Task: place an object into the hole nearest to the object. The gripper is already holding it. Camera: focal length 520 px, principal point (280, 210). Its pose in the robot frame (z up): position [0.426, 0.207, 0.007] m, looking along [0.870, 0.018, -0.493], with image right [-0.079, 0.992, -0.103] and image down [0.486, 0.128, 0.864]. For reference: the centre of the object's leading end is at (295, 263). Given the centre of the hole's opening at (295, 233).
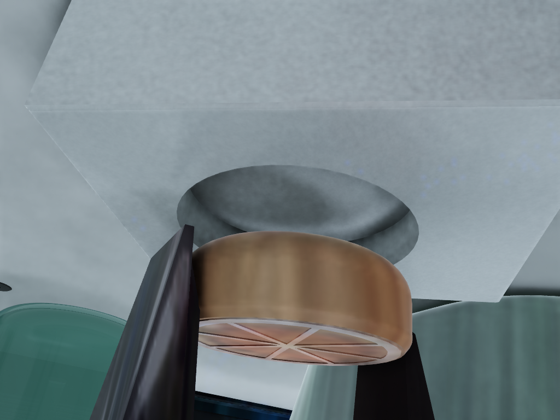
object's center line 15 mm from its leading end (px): (290, 323)
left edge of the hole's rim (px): (178, 221)
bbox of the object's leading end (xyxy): [199, 225, 394, 291]
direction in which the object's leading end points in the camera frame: [0.10, -0.90, 0.42]
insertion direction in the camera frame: [0.10, -0.86, 0.49]

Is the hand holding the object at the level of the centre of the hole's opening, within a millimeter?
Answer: no
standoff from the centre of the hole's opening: 0.71 cm
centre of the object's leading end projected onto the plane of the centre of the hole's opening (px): (297, 238)

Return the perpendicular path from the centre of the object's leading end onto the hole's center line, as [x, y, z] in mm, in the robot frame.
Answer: [-2.5, -0.8, 0.0]

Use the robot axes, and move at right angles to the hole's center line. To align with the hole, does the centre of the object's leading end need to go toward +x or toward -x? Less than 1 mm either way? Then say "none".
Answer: -x

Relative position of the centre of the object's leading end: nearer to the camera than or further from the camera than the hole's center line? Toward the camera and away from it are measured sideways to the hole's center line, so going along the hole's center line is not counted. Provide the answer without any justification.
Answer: further

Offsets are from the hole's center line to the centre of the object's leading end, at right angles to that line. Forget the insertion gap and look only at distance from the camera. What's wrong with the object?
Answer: Too far from the camera.

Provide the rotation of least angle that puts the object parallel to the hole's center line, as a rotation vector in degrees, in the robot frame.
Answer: [1, -5, 0]

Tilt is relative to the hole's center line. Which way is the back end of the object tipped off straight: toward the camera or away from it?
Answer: The back end is tipped away from the camera.
